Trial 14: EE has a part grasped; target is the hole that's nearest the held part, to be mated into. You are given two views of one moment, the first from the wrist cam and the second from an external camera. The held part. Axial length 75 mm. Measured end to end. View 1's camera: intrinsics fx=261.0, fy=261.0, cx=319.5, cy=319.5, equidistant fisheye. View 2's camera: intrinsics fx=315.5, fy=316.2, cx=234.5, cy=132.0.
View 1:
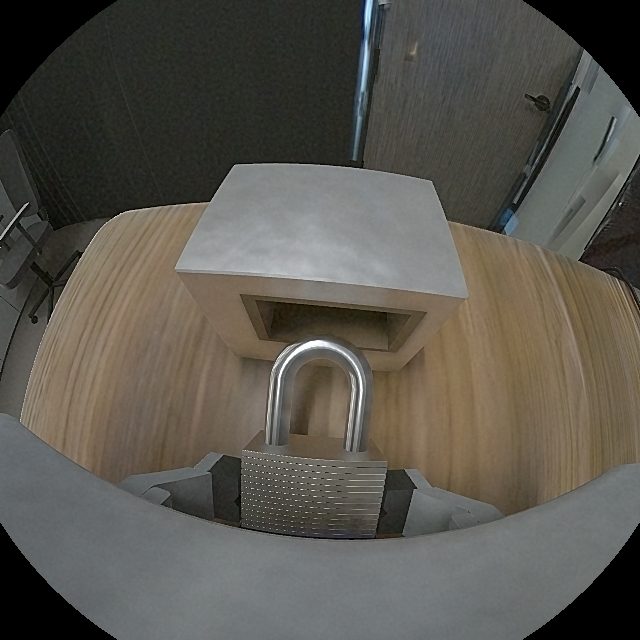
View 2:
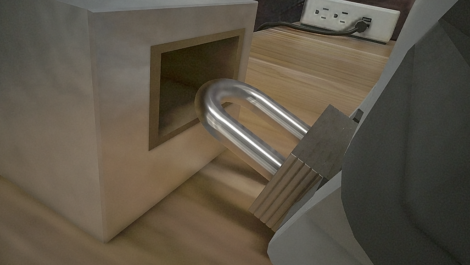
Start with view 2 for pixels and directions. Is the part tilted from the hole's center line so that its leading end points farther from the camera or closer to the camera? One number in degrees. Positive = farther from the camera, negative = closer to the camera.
-8
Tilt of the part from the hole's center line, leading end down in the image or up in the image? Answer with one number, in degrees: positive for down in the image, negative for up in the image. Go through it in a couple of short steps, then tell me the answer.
Leading end at (204, 85)
30 mm back along its center line: (276, 139)
If it were straight, that would be at (287, 114)
The difference has a component of 28.1 px down in the image
At about 3.25 px/mm, that's 28.1 / 3.25 = 8.6 mm
Its tail end leans asin(8.6 / 30) = 17° that way, so its leading end points up in the image
=> -17
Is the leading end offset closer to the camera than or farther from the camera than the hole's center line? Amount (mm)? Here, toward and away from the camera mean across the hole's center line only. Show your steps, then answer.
View 2: leading end at (204, 85), hole at (203, 81)
View 1: leading end at (325, 333), hole at (330, 328)
Let g be the gap along the axis, d the offset away from view 2's camera, and s the offset downward in view 2
s ≈ 0.9 mm
In view 2 it looks 0.9 mm out along the axis: 0.87 g + 0.5 d = 0.9
In view 1 it looks -1.6 mm across the axis (right is positive): 0.91 d - 0.42 s = -1.6
Solving: g = 1.8 mm, d = -1.3 mm
=> 1.3 mm closer
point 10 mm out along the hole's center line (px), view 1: (328, 358)
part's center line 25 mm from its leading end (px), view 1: (318, 412)
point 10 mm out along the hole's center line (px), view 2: (228, 90)
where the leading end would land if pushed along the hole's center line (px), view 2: (200, 83)
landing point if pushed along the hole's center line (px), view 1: (325, 328)
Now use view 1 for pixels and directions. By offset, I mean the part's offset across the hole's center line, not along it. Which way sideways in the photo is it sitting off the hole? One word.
left
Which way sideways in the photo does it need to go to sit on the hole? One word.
right
